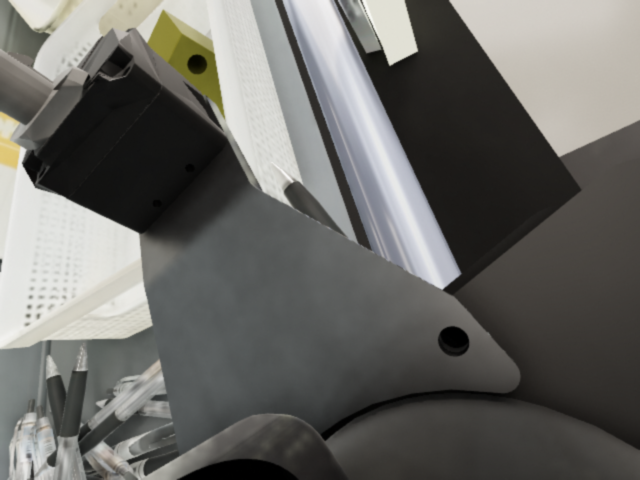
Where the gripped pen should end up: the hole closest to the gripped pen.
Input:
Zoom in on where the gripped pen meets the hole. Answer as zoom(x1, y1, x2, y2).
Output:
zoom(110, 10, 370, 270)
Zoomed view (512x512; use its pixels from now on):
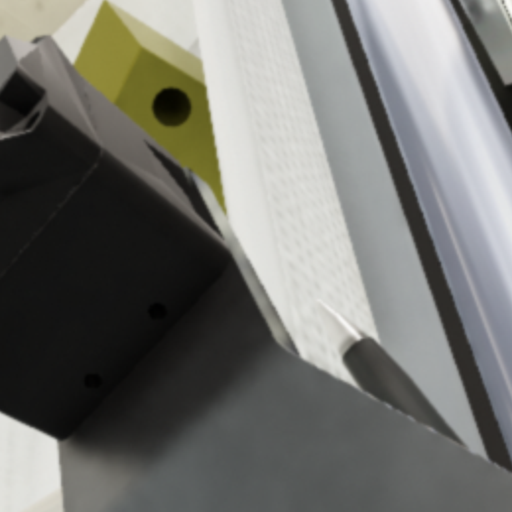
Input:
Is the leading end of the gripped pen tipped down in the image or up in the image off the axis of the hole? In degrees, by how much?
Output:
12° up
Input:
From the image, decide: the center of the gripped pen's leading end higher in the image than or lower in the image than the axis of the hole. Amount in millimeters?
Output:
2.6 mm higher
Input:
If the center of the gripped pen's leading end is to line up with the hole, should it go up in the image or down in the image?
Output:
down
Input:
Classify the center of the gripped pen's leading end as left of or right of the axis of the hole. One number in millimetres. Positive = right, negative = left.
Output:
-0.9
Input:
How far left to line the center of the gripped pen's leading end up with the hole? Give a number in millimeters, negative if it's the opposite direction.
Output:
-0.9
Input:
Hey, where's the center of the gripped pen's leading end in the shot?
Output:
(317, 301)
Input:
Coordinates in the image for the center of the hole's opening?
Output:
(172, 107)
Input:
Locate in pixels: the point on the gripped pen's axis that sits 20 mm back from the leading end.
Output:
(369, 365)
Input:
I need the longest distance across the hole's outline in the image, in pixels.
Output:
40
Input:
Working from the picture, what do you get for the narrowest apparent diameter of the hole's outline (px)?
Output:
38
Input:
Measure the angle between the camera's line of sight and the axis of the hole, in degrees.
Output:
28
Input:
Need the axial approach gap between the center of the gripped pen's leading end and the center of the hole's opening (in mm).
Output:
104.5
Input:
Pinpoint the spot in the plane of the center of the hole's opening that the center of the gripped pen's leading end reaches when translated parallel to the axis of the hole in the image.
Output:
(166, 99)
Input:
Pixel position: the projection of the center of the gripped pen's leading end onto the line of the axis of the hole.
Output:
(322, 309)
